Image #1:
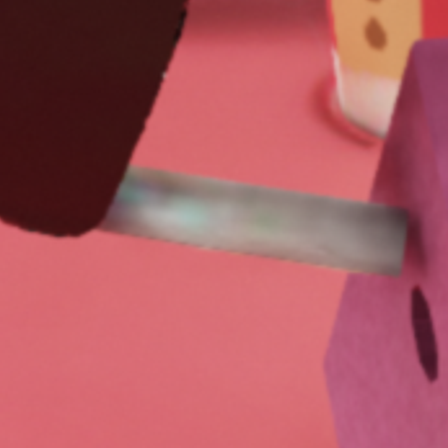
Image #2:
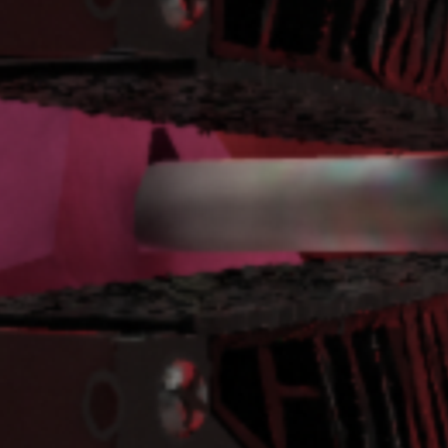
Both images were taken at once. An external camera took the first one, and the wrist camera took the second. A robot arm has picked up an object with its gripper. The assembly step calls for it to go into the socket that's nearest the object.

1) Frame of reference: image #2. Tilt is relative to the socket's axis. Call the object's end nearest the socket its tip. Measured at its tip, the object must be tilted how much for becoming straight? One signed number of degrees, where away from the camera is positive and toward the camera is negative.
-12.1°

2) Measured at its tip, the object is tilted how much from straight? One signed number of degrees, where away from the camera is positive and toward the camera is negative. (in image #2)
+12.1°

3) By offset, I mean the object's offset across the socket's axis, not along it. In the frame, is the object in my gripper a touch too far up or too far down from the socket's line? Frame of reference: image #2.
down

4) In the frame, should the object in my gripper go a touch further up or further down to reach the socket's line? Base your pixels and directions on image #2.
up

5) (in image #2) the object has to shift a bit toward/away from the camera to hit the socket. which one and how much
away, 9.6 mm

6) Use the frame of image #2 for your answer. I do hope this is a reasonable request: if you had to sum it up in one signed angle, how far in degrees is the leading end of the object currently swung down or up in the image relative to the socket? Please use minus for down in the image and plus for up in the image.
+13.2°
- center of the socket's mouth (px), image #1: (424, 333)
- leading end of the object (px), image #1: (404, 243)
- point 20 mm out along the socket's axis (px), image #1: (237, 351)
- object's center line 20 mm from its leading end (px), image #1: (216, 211)
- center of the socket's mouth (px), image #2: (167, 182)
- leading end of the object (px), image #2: (149, 206)
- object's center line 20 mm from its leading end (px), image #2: (324, 206)
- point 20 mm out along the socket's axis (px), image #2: (344, 130)
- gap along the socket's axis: 1.5 mm
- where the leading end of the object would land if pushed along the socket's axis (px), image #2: (136, 210)
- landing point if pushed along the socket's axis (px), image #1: (418, 242)
